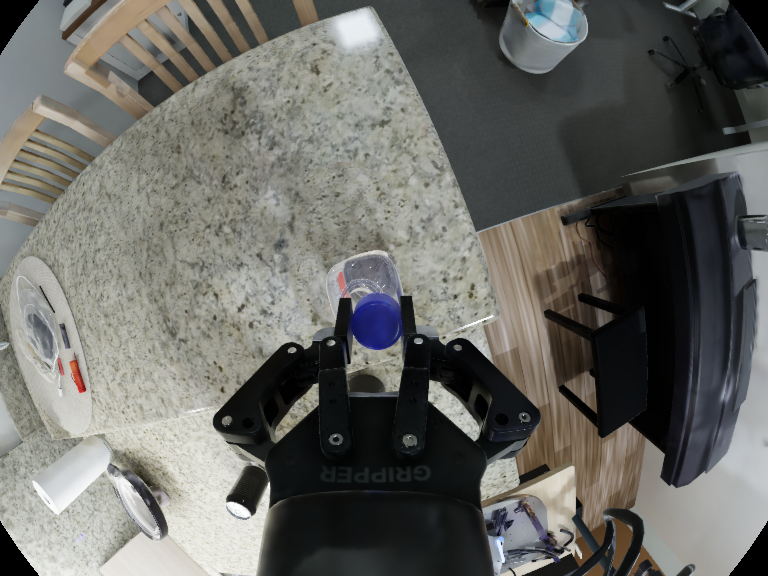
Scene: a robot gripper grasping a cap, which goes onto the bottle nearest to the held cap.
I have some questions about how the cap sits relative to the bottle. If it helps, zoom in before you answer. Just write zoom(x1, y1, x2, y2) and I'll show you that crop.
zoom(310, 260, 420, 370)
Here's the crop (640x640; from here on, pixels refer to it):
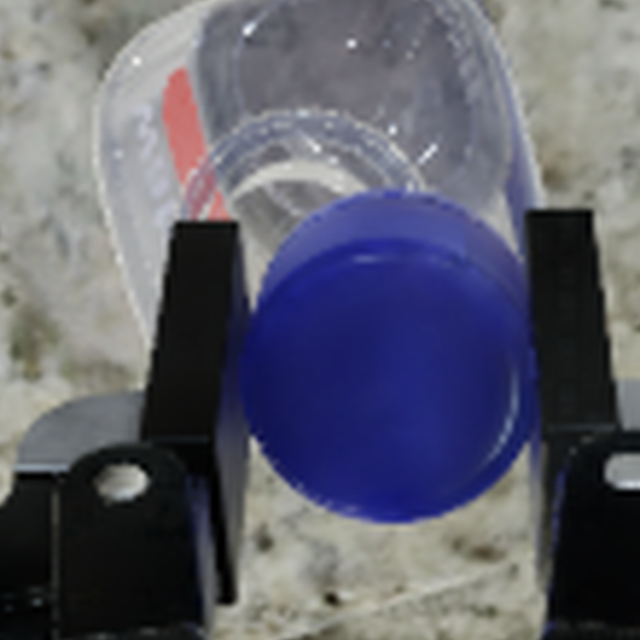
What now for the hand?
Tilt the cap's back end 3° up in the image, pivoting on its leading end. Shift the cap 11.8 mm left and 3.5 mm up in the image. Then guide it straight on.
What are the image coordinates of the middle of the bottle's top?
(293, 272)
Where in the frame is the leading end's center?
(395, 323)
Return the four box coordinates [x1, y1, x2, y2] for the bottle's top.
[184, 163, 403, 378]
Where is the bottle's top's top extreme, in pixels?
(292, 163)
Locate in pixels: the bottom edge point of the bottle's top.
(295, 379)
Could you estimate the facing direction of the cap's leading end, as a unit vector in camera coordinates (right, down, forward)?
[0.00, -0.20, 0.98]
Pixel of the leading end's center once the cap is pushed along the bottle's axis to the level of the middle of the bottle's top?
(396, 302)
